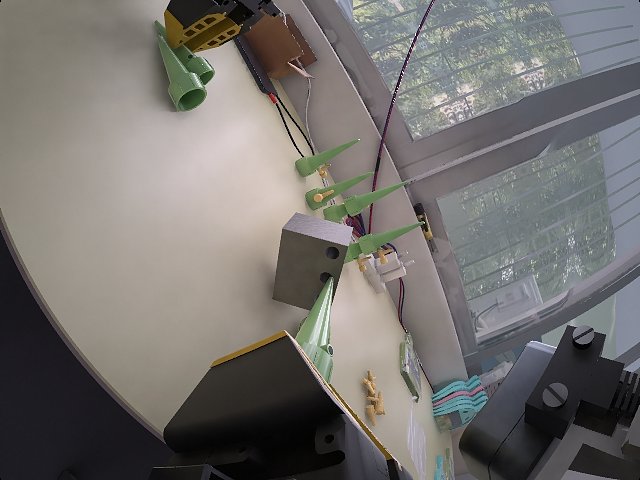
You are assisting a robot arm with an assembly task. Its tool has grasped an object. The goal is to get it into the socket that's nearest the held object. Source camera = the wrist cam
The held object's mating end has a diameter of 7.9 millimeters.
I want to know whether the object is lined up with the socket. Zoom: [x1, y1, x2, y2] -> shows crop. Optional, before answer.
[290, 240, 390, 340]
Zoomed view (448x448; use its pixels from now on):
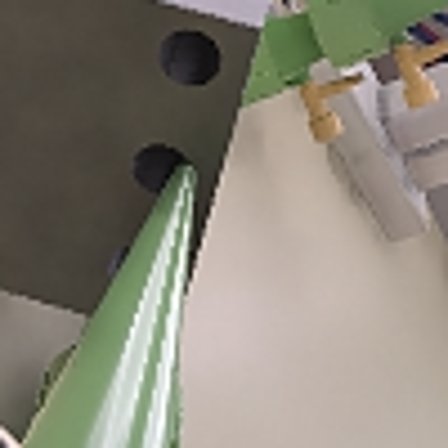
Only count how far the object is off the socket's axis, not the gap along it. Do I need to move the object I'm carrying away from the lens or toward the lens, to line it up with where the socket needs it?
I need to move it away from the lens.
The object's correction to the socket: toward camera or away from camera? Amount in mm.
Away from camera, 2.3 mm.
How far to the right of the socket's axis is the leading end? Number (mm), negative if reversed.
+4.0
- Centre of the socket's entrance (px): (161, 170)
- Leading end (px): (185, 171)
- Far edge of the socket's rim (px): (154, 194)
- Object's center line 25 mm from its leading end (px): (159, 255)
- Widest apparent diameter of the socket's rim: 60 px
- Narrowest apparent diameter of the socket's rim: 50 px
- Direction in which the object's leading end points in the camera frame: [0.20, -0.40, 0.89]
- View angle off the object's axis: 33°
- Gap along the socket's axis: 1.4 mm
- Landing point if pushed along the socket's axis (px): (186, 166)
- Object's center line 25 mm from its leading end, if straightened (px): (159, 255)
